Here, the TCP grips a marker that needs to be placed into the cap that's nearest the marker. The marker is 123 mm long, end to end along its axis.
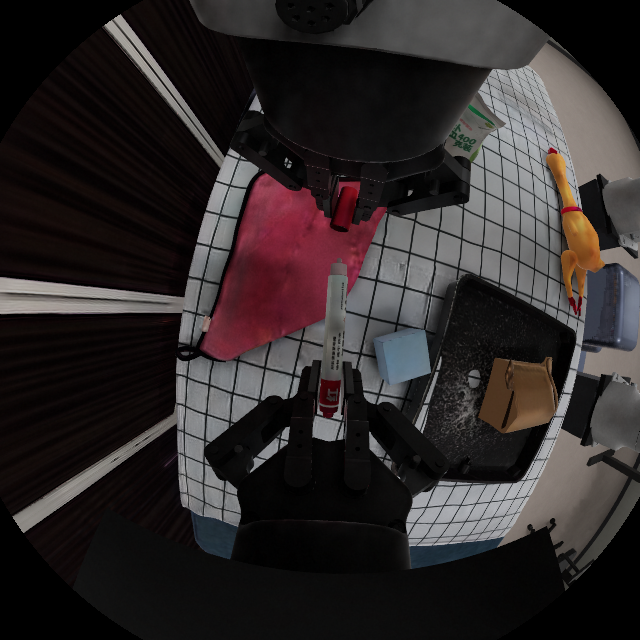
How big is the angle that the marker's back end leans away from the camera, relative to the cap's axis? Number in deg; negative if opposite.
-5

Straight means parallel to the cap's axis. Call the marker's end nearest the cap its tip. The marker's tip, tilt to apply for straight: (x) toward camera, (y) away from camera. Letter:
x

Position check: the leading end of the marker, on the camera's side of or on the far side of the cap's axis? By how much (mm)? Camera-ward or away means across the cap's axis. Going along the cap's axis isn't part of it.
Unclear from this view: somewhere between 6 mm to the camera's side and 5 mm to the far side. A closer look or another angle would help.

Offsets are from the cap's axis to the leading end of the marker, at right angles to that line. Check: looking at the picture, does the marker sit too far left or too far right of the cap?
Too far right

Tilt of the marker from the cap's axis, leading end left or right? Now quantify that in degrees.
left, 11 deg

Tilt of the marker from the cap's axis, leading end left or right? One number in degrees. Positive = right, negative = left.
-11

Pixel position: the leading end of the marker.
[339, 257]

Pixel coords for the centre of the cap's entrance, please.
[339, 228]

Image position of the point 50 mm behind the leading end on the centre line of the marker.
[335, 322]

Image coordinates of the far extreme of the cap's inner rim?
[338, 231]

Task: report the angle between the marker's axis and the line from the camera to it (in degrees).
73 deg

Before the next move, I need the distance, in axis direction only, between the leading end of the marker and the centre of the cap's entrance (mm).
23 mm

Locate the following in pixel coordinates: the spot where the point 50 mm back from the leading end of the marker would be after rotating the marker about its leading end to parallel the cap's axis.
[322, 320]

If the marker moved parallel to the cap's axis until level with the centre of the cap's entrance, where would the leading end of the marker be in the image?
[346, 230]

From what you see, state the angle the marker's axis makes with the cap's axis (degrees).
12 deg
